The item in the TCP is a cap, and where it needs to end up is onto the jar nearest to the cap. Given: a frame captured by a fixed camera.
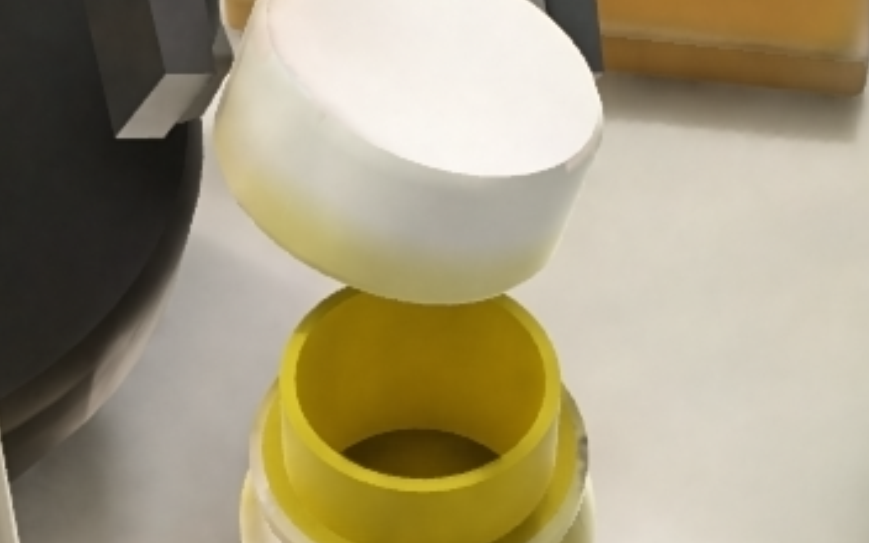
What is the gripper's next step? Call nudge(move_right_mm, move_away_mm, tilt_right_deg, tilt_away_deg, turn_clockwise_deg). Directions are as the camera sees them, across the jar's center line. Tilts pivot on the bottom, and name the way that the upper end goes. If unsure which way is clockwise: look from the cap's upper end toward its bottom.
nudge(3.1, -3.8, -17, -9, 0)
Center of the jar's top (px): (420, 378)
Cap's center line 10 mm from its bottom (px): (421, 94)
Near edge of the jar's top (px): (420, 492)
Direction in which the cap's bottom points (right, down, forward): [-0.35, 0.64, 0.68]
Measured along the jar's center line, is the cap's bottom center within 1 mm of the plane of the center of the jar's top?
No
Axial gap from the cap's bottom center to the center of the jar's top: 22 mm
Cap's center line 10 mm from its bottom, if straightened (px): (387, 102)
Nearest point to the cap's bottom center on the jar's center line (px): (423, 216)
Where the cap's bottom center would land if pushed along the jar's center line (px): (387, 345)
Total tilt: 18.8°
